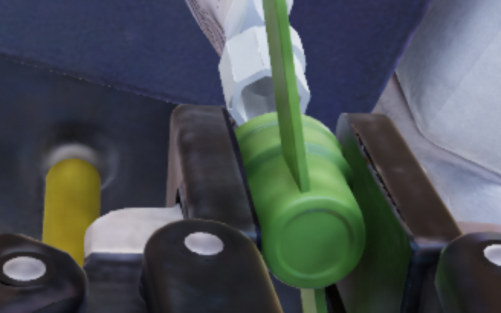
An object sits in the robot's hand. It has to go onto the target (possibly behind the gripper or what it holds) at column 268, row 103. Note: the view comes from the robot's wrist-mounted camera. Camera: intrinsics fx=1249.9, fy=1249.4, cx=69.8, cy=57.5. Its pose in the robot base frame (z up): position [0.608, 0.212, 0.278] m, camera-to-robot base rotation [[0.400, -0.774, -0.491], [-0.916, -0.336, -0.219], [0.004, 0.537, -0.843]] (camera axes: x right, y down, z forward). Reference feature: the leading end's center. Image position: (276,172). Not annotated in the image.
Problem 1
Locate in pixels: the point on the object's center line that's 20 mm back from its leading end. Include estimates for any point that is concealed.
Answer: (316,245)
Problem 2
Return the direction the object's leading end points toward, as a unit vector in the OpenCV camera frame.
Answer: [-0.09, -0.35, 0.93]
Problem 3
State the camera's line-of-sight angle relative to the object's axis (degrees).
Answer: 30 deg
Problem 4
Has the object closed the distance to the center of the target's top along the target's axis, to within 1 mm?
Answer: No
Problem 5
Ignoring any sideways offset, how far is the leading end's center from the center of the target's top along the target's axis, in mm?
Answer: 21.6 mm
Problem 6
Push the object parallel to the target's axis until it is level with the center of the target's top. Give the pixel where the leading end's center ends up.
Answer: (255,83)
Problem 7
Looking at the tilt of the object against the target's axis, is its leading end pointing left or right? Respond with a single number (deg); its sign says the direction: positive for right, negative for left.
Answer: -8
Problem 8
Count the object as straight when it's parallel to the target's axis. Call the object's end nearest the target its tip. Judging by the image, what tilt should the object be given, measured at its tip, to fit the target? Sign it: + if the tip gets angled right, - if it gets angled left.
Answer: 8°
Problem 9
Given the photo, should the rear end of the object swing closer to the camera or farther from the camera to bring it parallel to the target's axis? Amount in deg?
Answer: Farther, 10 deg
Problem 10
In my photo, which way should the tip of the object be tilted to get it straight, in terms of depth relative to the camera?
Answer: Toward the camera
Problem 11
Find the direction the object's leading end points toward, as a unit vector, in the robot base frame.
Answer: [-0.22, -0.01, -0.98]
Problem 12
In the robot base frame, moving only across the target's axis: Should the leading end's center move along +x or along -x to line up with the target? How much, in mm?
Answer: -x, 2.4 mm
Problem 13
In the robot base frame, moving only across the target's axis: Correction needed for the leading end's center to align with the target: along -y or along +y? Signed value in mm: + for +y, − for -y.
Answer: -3.5
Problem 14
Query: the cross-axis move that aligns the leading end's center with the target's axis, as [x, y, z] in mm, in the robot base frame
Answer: [-2.4, -3.5, 0.0]
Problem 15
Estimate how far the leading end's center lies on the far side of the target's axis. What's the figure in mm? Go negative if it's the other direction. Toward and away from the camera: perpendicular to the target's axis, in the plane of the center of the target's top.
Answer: -4.1
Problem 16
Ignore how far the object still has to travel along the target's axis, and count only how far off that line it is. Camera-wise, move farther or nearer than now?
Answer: Farther
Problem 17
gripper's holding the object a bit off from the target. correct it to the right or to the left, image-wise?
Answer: to the right
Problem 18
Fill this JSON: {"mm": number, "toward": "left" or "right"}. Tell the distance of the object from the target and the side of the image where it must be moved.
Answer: {"mm": 1.2, "toward": "right"}
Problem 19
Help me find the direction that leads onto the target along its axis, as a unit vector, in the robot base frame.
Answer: [0.00, 0.00, -1.00]
